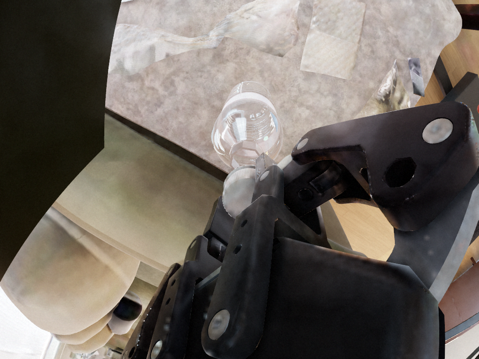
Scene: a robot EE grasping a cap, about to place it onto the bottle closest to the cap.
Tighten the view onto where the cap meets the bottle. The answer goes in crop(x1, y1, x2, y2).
crop(200, 140, 300, 240)
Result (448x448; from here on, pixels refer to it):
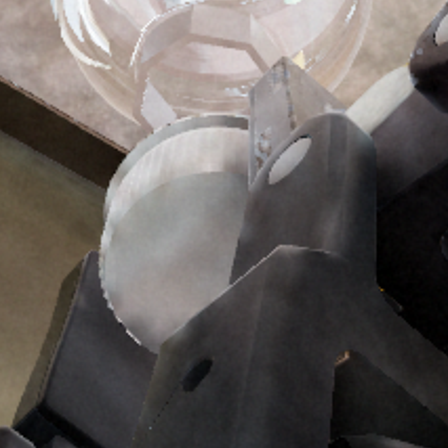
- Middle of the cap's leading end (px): (219, 222)
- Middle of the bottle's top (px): (207, 102)
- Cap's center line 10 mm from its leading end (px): (218, 255)
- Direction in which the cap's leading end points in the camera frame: [0.05, -0.37, 0.93]
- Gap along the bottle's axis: 30.7 mm
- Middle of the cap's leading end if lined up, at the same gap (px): (200, 215)
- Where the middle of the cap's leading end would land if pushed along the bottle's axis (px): (223, 107)
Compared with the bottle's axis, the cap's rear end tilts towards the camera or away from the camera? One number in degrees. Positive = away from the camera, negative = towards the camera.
-11.8
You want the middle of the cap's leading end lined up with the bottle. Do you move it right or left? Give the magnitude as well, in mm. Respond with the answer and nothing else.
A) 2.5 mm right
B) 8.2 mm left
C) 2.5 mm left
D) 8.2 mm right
C
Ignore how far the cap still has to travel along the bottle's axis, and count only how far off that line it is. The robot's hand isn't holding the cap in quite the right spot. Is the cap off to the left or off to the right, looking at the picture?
It's off to the right.
